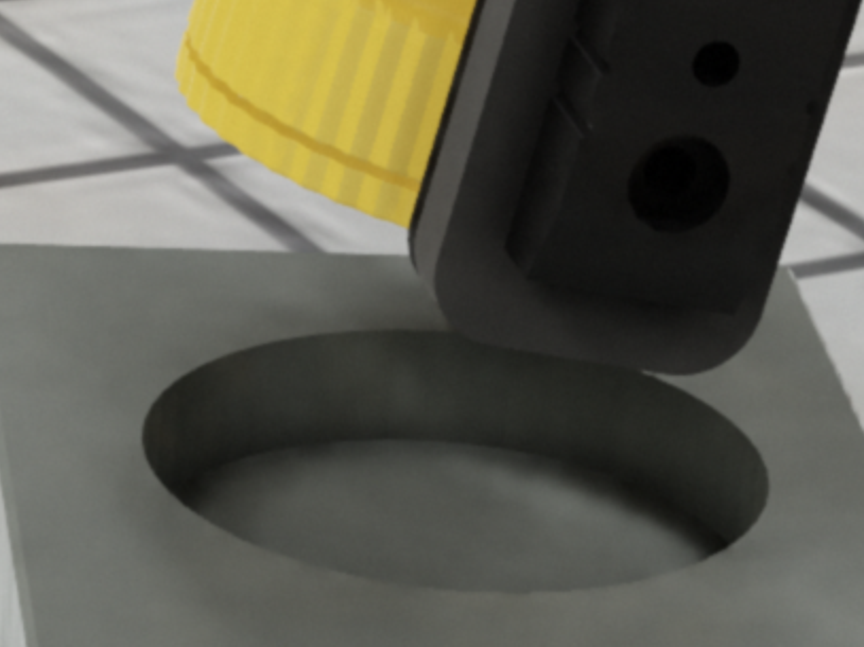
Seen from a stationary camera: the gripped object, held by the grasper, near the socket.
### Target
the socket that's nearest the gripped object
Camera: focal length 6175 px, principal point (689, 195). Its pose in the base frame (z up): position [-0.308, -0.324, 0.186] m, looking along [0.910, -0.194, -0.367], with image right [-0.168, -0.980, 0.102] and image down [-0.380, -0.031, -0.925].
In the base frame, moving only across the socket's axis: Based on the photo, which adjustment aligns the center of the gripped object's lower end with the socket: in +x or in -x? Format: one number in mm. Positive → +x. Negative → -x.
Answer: -6.9

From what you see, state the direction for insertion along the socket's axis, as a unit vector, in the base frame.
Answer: [0.00, 0.00, -1.00]

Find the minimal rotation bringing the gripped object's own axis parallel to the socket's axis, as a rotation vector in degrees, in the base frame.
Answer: [-11, -1, 0]

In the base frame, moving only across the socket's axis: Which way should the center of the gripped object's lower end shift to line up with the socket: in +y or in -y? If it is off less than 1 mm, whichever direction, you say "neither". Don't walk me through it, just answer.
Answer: neither

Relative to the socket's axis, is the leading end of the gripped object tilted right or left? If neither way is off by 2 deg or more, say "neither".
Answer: Left

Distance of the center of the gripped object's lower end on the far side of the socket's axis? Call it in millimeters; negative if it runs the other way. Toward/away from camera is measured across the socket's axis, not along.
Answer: 6.8

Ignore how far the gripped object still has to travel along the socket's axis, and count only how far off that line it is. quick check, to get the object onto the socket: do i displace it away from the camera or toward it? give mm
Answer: toward the camera, 6.8 mm

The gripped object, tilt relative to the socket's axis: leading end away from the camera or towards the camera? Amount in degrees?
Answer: 3 deg towards

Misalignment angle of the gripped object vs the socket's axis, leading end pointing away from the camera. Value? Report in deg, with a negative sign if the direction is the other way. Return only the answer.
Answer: -3
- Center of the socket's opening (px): (456, 455)
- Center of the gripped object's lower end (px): (465, 148)
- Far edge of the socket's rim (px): (468, 332)
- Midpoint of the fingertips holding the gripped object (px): (498, 119)
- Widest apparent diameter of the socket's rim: 628 px
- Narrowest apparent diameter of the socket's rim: 257 px
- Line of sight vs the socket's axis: 66 deg
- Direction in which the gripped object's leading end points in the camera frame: [-0.28, 0.91, 0.30]
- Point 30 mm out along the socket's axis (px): (497, 32)
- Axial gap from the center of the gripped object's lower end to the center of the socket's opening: 19.1 mm
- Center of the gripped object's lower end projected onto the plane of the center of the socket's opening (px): (439, 412)
